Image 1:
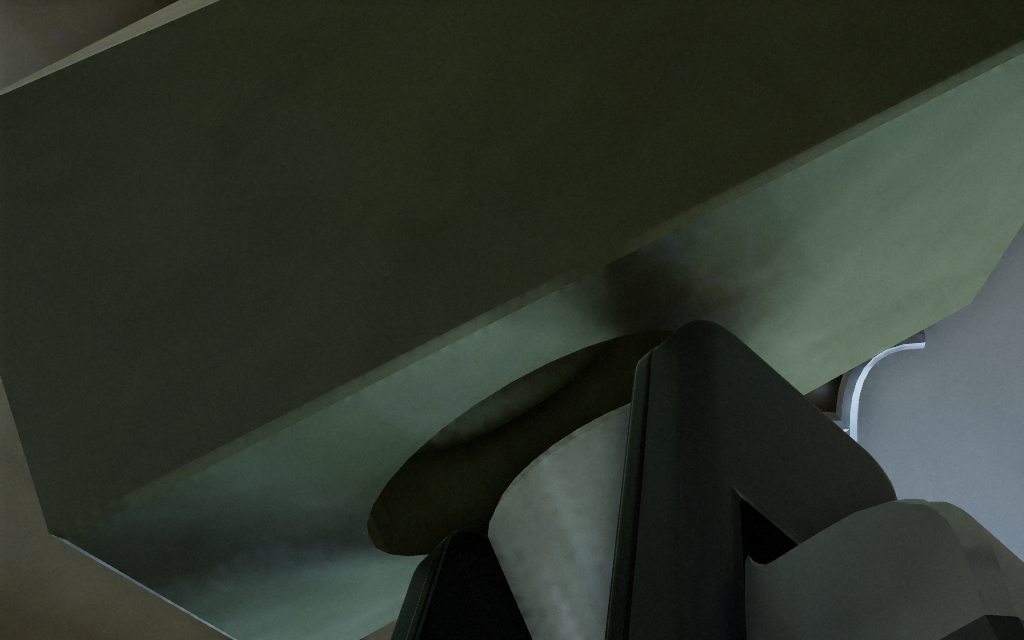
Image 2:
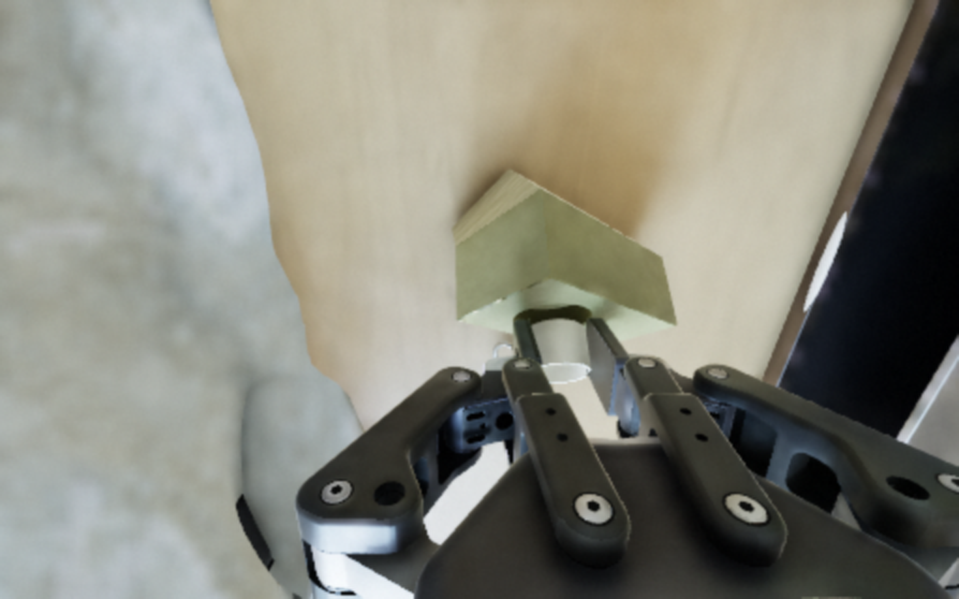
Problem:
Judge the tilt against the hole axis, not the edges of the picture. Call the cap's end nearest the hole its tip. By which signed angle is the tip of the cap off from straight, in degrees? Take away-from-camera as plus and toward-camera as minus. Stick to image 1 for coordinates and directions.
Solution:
+5°
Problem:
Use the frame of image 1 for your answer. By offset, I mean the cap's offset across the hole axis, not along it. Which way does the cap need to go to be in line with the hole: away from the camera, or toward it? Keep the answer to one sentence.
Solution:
It needs to go toward the camera.
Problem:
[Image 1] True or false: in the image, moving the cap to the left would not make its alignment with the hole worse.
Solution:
True
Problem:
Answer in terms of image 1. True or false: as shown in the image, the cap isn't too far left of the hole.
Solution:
True
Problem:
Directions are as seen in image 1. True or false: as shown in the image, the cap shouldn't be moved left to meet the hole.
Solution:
False
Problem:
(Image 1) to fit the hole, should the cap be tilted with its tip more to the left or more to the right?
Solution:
left
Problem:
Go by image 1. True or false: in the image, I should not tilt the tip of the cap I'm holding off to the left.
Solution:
False
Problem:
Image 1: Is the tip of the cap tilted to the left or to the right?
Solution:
The tip is tilted to the right.
